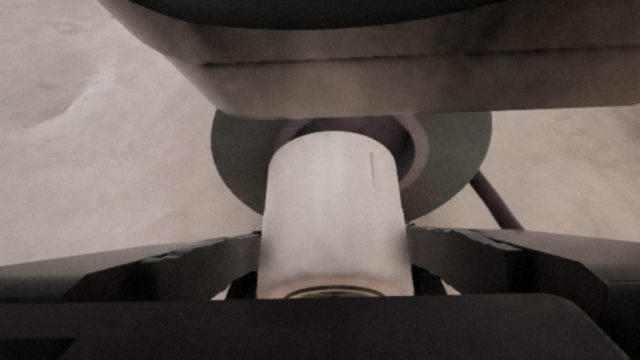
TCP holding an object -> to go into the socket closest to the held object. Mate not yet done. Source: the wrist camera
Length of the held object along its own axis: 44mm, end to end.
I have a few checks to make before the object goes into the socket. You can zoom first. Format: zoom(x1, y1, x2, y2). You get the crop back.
zoom(130, 40, 410, 320)
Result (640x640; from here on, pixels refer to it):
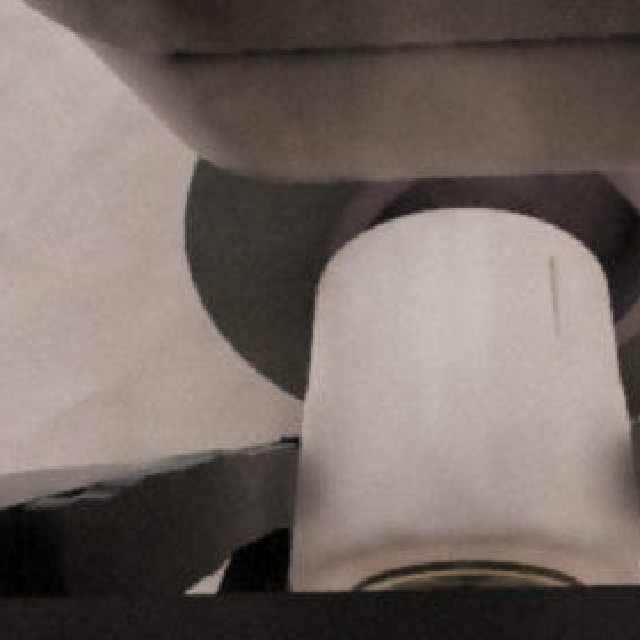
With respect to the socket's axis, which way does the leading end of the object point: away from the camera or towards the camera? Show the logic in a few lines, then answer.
Leading end at (461, 298)
30 mm back along its center line: (466, 493)
If it were straight, that would be at (470, 479)
The difference has a component of 16.1 px away from the camera
At about 4.17 px/mm, that's 16.1 / 4.17 = 3.9 mm
Its back end leans asin(3.9 / 30) = 7° that way, so its leading end points towards the camera
So: Towards
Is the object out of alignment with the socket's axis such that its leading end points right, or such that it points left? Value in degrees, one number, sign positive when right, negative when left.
2
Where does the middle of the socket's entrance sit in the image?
(502, 275)
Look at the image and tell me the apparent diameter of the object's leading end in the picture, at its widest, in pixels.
290 px
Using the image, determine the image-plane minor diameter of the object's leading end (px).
167 px
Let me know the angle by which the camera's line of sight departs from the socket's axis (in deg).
46 deg
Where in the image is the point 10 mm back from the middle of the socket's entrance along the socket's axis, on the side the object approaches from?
(507, 326)
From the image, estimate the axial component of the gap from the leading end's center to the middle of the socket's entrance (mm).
4.2 mm
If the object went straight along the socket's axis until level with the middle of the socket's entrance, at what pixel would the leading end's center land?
(460, 277)
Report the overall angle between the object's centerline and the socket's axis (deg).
8 deg
